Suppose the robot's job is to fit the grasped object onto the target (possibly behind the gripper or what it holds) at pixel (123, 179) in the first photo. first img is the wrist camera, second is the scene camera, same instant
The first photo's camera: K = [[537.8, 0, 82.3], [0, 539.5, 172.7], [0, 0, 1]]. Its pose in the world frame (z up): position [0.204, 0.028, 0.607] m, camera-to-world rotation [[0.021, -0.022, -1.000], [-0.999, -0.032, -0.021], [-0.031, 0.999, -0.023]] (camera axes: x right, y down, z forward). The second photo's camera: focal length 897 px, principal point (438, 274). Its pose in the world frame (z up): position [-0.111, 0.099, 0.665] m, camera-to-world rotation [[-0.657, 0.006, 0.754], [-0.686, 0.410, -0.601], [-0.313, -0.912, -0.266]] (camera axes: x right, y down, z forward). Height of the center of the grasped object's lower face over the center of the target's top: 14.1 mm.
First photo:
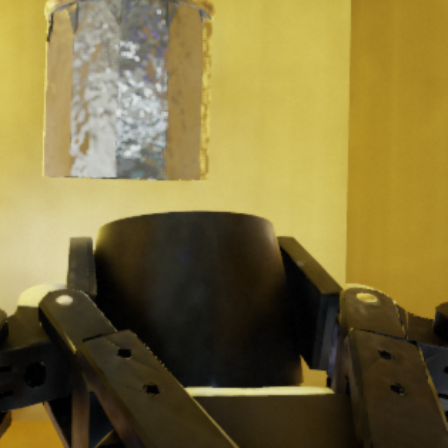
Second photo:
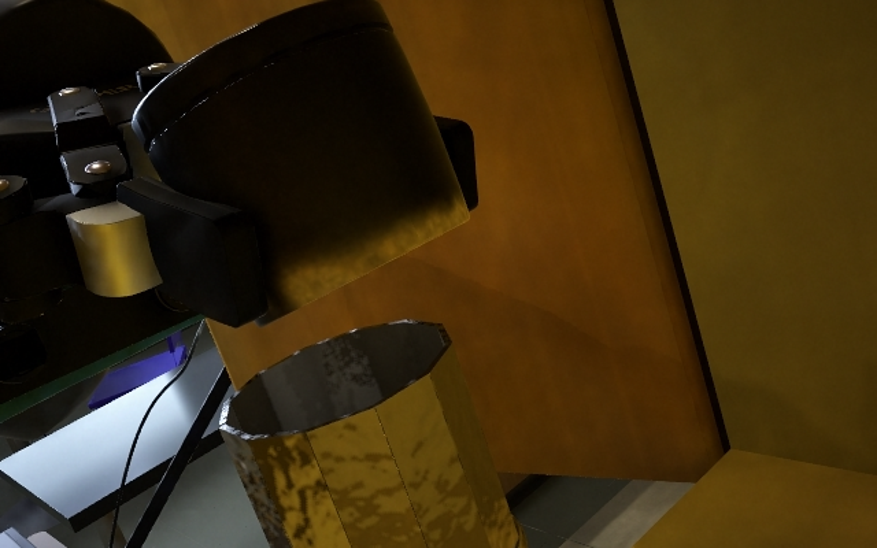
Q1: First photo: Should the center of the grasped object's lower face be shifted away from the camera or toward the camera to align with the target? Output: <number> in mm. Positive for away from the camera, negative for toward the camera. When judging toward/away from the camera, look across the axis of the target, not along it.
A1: +0.8

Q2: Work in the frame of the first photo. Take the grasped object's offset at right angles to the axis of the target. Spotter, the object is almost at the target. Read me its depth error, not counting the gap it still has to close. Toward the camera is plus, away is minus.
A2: +0.8 mm

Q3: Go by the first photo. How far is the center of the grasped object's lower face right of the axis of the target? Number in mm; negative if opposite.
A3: +18.2

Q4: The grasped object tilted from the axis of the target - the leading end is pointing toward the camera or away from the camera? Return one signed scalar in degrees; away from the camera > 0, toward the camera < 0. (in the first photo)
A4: +14.5

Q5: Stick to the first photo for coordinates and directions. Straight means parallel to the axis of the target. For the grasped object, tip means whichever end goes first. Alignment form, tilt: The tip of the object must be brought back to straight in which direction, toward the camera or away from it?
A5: The tip must be brought back 14.5° toward the camera.

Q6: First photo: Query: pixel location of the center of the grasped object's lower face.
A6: (182, 228)

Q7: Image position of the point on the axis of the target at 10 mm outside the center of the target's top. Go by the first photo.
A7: (122, 212)

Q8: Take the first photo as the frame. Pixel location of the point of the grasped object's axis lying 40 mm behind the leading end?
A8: (191, 371)

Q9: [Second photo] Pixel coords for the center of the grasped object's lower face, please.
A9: (366, 274)

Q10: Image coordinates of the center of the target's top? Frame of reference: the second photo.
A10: (335, 373)

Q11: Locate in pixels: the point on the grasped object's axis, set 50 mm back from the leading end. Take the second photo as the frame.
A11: (259, 65)

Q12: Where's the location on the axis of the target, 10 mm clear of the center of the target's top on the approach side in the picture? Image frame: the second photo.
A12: (318, 329)

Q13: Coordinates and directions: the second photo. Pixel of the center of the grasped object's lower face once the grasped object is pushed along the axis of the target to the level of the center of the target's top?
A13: (387, 333)

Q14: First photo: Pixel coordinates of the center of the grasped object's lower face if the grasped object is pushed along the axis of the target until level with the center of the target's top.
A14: (184, 180)
